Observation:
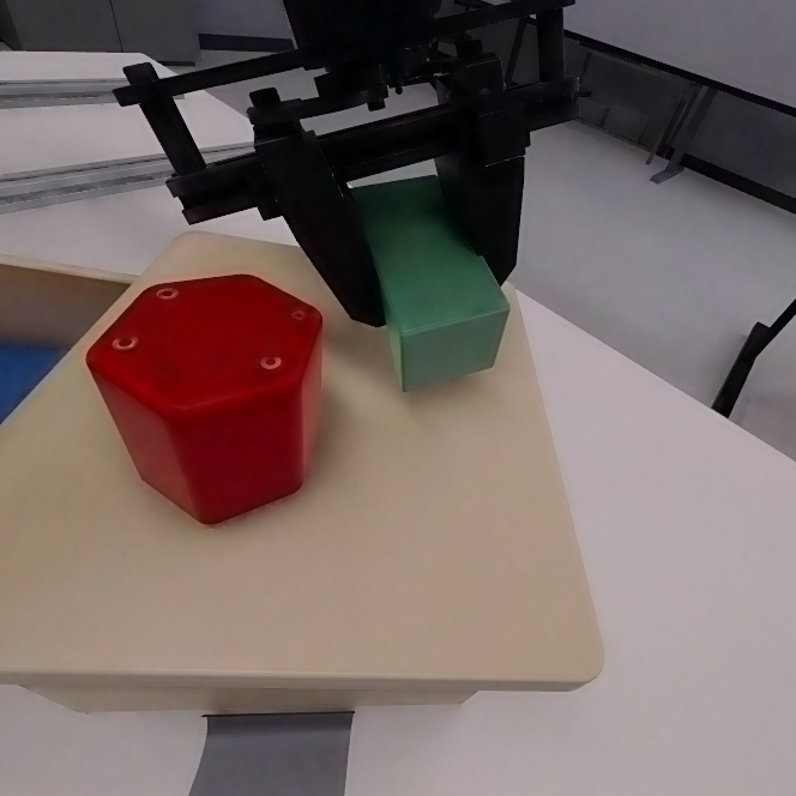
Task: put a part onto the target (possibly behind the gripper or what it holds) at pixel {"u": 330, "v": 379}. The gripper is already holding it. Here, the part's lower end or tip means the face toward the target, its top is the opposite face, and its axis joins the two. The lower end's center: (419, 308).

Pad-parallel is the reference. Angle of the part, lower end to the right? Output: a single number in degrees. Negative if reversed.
-7.1
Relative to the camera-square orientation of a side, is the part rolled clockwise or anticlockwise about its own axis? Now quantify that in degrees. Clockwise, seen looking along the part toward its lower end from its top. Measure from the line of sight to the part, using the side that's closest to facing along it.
anticlockwise, 17.1°
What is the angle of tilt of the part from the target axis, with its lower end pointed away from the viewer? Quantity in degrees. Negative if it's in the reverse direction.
+12.5
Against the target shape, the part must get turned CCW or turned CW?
CW
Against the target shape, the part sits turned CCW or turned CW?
CCW
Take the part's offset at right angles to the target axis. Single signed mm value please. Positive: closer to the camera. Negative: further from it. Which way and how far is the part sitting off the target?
-18
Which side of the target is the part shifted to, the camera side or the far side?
The far side, 18 mm.
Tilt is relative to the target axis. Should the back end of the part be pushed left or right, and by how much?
Right, 9.1°
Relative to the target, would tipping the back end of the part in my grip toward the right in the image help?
Yes
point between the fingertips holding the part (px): (426, 286)
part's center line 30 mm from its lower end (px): (419, 240)
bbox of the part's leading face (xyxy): [356, 241, 494, 395]
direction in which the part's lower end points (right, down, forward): [-0.07, 0.59, 0.81]
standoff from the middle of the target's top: 19 mm
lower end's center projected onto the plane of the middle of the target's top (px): (411, 350)
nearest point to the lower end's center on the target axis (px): (332, 335)
